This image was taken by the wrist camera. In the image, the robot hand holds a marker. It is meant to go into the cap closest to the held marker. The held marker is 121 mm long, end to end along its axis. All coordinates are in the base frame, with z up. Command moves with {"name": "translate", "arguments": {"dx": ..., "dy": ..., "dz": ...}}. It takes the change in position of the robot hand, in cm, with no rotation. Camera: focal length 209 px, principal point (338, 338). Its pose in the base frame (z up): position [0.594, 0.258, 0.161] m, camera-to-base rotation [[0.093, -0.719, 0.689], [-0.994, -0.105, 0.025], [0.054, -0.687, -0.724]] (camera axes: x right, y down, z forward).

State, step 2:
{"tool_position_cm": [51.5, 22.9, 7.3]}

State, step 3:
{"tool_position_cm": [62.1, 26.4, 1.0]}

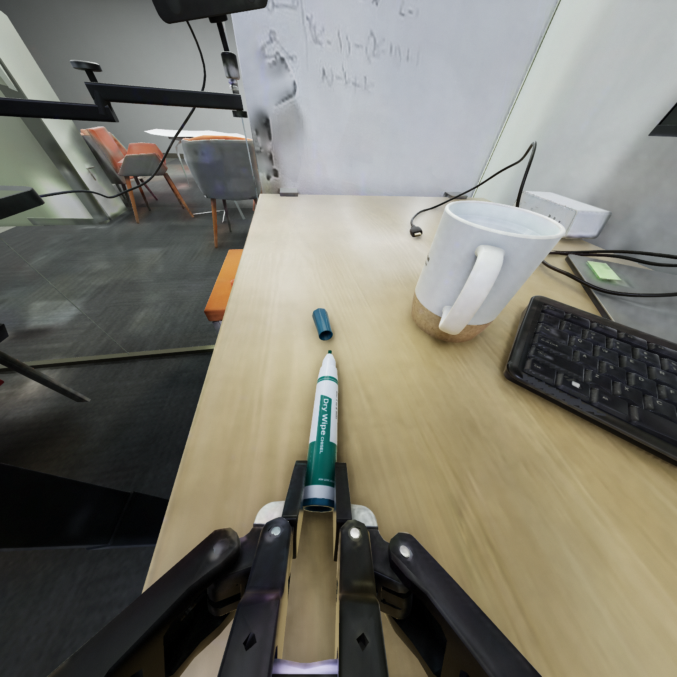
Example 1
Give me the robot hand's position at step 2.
[51.5, 22.9, 7.3]
